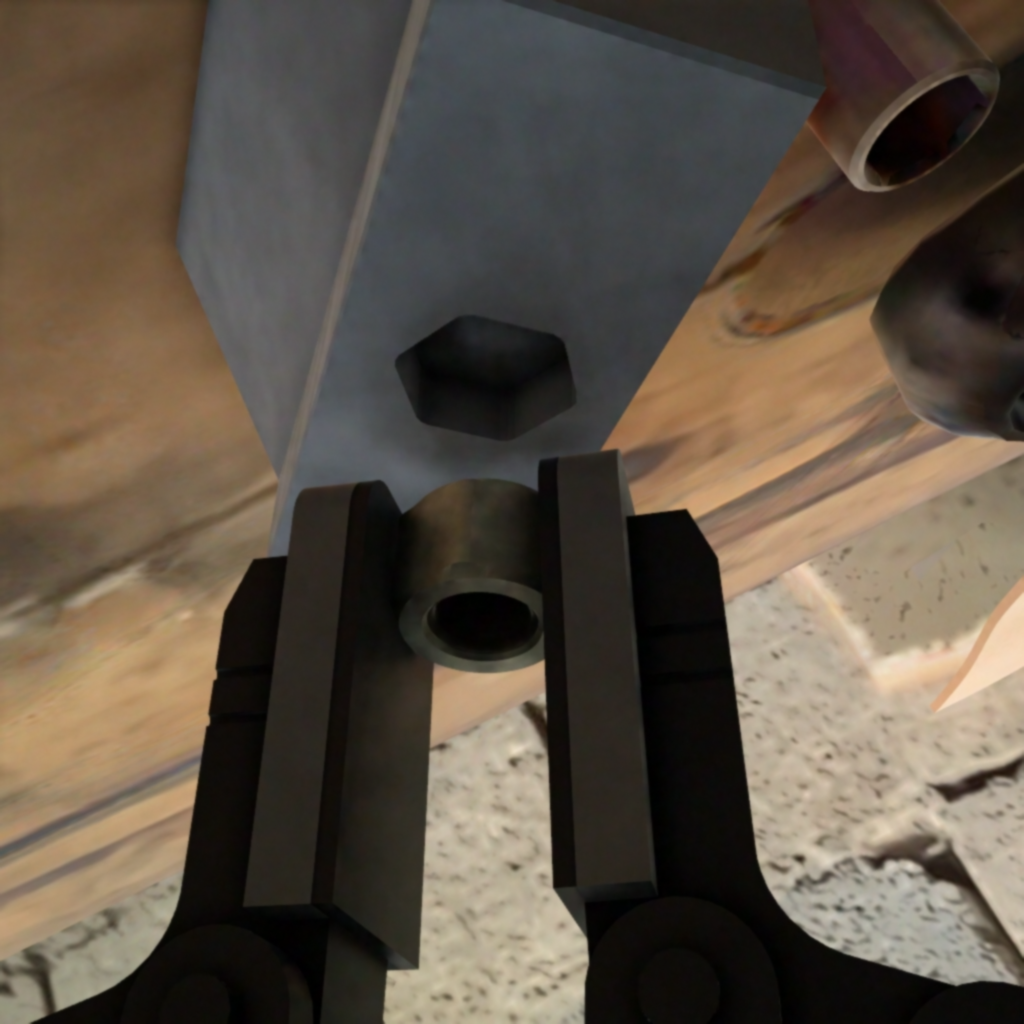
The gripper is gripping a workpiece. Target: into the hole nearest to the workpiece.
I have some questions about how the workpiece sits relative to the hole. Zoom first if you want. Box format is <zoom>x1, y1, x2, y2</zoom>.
<zoom>200, 100, 760, 660</zoom>
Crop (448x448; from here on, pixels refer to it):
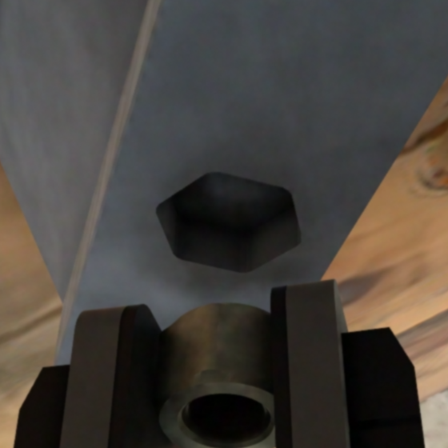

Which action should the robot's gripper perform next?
Tilt the workpiece's back end 4° farther from the camera, pivoting on its leading end. Shift the workpiece 0.6 mm left and 8.4 mm closer to the camera. Then guide it straight in.
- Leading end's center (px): (230, 344)
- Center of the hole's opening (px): (230, 225)
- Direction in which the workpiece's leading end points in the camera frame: [0.03, -0.76, 0.64]
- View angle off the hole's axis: 48°
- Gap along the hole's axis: 11.0 mm
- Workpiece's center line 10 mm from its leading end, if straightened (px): (227, 418)
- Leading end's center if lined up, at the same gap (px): (226, 300)
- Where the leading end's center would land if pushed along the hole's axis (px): (232, 271)
